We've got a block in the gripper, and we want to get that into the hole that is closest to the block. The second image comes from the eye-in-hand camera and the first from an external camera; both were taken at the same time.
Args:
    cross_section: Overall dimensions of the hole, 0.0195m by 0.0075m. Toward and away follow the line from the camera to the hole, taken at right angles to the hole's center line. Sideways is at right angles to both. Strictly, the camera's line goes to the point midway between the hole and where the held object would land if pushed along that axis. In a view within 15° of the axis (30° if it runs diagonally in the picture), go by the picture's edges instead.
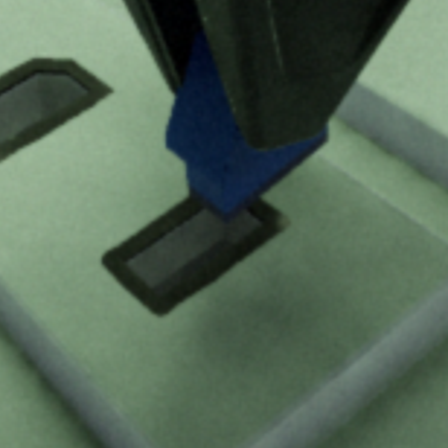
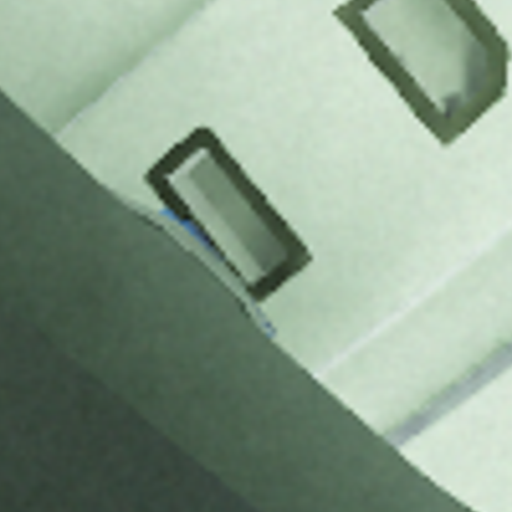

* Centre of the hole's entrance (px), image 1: (194, 241)
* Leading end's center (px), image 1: (258, 167)
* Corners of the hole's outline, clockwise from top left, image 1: (121, 261), (225, 189), (266, 221), (160, 297)
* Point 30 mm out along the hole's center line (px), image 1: (195, 82)
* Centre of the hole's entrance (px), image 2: (226, 217)
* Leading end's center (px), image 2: (216, 291)
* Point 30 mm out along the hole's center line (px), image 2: (161, 248)
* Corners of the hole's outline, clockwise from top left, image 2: (163, 178), (203, 145), (290, 255), (249, 288)
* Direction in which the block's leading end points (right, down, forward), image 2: [0.34, 0.09, 0.94]
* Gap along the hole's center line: 12.6 mm
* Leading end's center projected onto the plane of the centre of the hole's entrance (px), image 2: (239, 275)
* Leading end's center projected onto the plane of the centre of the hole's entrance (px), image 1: (254, 229)
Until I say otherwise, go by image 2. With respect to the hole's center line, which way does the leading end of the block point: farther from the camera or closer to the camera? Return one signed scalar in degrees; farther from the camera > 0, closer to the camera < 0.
-1
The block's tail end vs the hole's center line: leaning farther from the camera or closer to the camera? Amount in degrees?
Farther, 1 deg
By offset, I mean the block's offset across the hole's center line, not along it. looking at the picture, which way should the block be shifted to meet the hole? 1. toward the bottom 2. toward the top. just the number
2
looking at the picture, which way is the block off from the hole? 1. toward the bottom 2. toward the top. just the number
1
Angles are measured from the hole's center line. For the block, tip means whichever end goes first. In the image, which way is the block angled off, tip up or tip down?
Tip down
